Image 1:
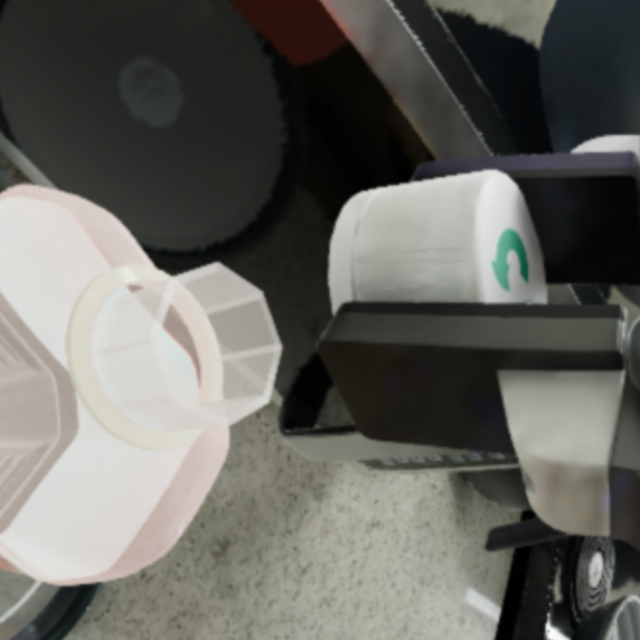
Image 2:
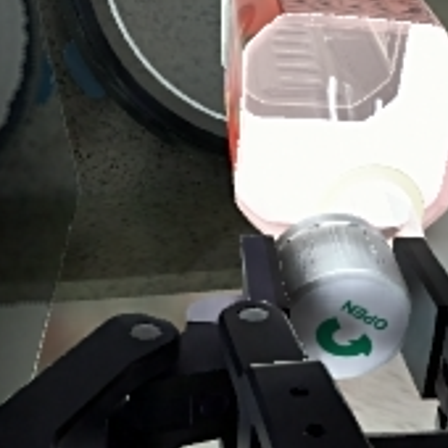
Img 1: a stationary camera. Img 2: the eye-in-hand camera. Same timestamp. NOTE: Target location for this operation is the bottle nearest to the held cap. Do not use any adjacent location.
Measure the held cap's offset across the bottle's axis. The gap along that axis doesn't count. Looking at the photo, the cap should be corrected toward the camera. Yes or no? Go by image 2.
No

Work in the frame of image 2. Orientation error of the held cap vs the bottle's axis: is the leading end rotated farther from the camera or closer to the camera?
farther

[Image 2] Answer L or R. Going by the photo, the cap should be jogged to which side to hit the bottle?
R

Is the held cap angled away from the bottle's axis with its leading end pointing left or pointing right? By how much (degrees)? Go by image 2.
3° left
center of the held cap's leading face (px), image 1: x=382, y=291
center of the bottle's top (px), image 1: x=221, y=343
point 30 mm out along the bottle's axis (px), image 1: x=377, y=307
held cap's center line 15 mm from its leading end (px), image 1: x=468, y=280
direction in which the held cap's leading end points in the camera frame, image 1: [-0.81, 0.09, 0.57]
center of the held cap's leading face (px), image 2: x=327, y=269
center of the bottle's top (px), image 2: x=384, y=260
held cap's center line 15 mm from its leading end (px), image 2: x=336, y=306
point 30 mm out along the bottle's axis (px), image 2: x=405, y=340
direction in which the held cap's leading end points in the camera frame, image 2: [0.00, -0.48, 0.88]
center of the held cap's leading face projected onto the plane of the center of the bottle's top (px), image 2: x=320, y=228
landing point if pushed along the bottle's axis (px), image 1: x=309, y=309

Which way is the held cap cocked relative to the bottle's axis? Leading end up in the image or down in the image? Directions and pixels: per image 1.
up

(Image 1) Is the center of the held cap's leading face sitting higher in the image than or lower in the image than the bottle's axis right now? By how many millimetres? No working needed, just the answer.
2 mm higher

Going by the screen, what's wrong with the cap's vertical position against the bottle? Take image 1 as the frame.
It's high
